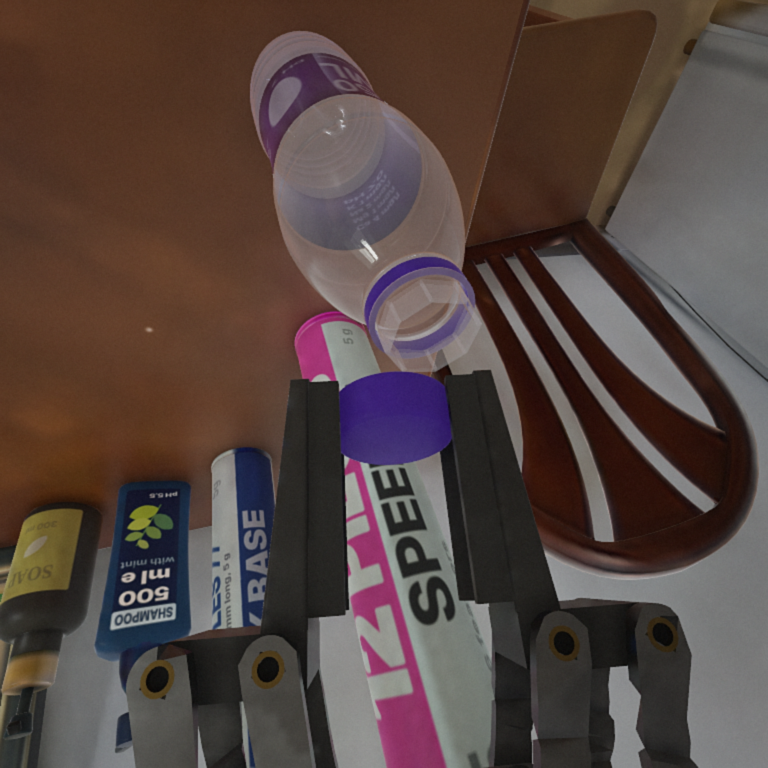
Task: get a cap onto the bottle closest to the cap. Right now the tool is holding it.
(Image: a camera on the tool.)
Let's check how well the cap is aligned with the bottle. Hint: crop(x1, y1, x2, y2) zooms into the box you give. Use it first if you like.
crop(300, 210, 570, 480)
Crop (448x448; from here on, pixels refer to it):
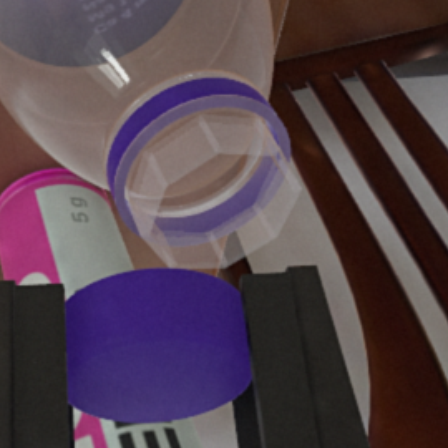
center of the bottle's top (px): [222, 212]
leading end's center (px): [151, 322]
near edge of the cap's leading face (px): [119, 272]
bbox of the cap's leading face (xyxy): [54, 267, 247, 367]
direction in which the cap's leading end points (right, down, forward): [-0.07, -0.83, 0.55]
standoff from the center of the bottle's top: 6.3 mm
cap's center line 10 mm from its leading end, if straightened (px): [169, 369]
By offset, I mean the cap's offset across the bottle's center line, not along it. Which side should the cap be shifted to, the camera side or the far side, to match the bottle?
The camera side, 10.9 mm.
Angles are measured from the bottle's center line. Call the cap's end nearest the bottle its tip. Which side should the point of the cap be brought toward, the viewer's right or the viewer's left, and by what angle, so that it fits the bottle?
The viewer's left, 14°
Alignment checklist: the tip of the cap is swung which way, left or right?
right
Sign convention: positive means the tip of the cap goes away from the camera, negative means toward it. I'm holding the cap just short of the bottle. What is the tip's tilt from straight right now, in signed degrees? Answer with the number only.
-4
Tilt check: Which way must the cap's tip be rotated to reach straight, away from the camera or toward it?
The tip must be rotated 4° away from the camera.
